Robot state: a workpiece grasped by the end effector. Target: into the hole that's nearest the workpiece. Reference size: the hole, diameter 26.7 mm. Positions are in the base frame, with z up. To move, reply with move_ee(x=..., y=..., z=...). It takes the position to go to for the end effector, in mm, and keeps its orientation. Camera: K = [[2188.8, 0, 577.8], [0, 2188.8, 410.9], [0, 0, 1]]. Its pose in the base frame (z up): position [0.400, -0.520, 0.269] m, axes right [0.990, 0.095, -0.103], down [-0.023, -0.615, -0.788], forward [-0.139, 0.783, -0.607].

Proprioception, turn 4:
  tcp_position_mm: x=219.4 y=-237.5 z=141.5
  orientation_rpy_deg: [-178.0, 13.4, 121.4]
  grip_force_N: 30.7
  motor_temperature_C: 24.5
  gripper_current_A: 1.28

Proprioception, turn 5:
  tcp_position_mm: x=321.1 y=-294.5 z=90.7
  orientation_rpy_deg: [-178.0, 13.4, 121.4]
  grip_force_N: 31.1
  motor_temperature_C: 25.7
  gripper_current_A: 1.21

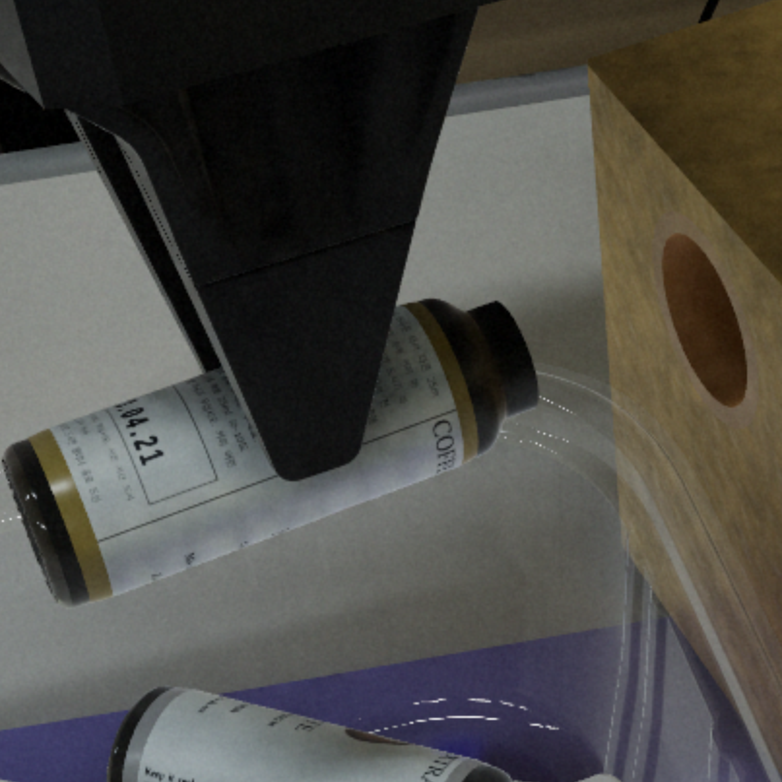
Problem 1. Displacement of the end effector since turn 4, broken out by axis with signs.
x=101.7 y=-57.0 z=-50.8
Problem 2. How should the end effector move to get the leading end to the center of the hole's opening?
move_ee(x=346.3, y=-278.6, z=84.2)
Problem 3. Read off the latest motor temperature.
25.7 C
